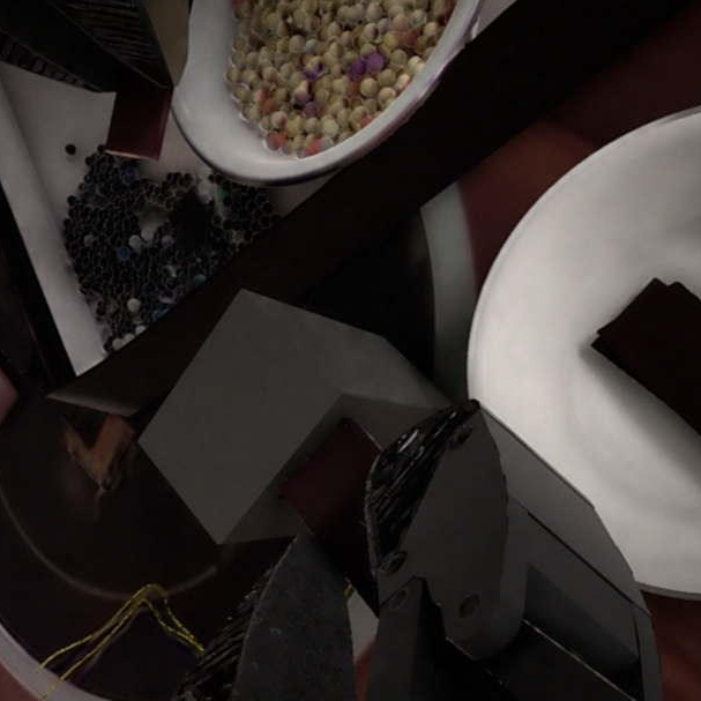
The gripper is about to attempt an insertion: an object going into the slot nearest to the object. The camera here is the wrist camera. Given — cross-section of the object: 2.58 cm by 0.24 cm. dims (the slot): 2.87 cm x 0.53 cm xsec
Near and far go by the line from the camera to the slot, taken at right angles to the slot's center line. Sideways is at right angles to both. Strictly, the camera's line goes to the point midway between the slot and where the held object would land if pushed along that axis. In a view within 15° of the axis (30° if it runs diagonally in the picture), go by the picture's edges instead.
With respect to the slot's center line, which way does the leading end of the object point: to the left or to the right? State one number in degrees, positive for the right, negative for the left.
+3.3
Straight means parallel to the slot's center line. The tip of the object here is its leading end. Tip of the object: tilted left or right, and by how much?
Right by 3.3°
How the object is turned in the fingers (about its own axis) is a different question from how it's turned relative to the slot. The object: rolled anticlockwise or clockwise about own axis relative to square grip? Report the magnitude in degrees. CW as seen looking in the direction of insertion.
Clockwise, 10.5°
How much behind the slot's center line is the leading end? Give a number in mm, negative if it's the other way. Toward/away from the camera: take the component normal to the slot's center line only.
-5.8
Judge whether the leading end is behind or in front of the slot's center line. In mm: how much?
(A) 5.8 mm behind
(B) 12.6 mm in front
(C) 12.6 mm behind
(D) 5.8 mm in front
D
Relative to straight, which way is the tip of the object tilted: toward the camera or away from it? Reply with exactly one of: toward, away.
away
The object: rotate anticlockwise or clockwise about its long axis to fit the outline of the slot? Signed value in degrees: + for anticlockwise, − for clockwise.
+14.3
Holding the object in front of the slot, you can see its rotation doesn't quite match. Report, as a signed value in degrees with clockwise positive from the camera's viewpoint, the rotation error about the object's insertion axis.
+14.3 degrees
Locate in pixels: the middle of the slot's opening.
[313, 459]
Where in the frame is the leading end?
[316, 453]
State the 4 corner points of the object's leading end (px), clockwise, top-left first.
[276, 486], [353, 417], [356, 420], [280, 488]
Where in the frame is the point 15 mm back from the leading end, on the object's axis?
[351, 497]
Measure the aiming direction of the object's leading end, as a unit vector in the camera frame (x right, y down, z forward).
[-0.52, -0.73, 0.45]
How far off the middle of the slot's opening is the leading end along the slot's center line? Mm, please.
1.7 mm
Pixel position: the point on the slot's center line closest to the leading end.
[317, 464]
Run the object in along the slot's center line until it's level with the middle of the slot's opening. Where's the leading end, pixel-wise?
[312, 448]
